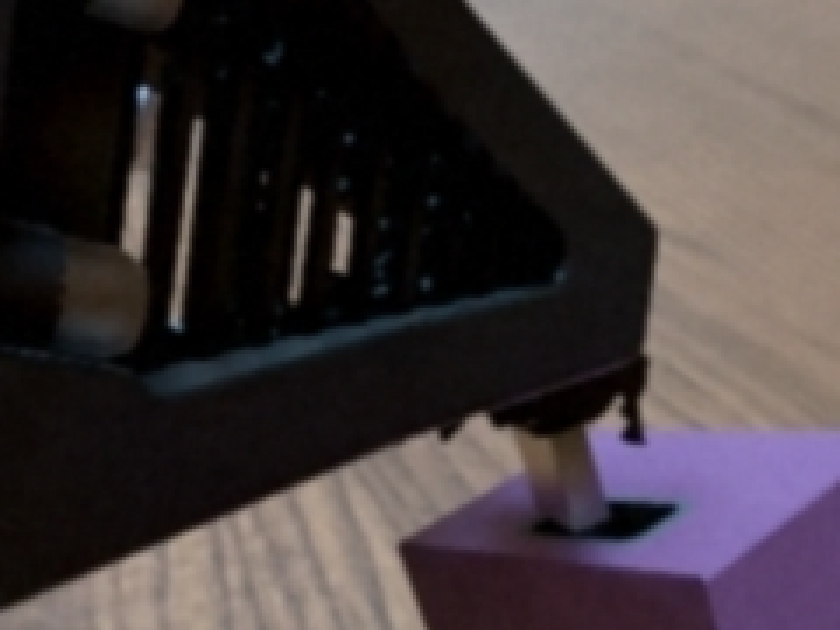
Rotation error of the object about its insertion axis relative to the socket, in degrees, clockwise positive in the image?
+22

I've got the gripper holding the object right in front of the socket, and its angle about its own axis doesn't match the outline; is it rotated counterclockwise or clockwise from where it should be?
It's rotated 22° clockwise from where it should be.

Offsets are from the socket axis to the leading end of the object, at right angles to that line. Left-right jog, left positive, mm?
-3.2 mm
